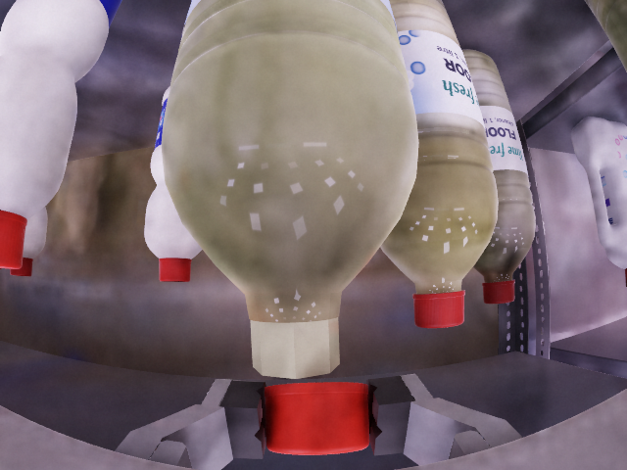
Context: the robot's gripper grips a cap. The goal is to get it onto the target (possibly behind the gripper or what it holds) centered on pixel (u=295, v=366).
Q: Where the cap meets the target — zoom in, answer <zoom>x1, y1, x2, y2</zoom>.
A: <zoom>200, 240, 430, 470</zoom>
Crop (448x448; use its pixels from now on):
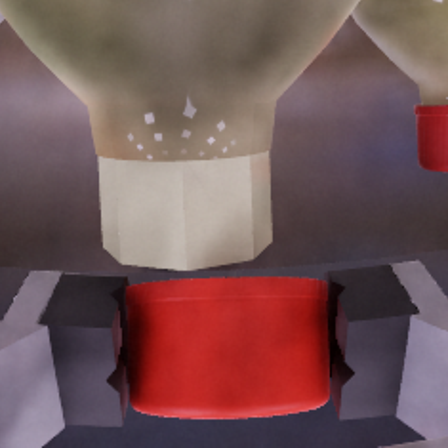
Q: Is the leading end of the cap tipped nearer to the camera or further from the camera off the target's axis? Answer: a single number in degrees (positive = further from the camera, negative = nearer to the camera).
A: 26
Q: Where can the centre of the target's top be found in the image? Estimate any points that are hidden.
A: [186, 246]
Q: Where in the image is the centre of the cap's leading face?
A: [226, 290]
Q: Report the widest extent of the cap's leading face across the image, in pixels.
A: 205 px
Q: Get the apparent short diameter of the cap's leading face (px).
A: 23 px
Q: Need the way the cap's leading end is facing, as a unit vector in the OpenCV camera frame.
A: [-0.03, -0.82, 0.57]
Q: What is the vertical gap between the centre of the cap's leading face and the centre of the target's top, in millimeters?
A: 7.3 mm
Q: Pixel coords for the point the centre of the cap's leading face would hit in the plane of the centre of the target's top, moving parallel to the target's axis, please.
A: [224, 245]
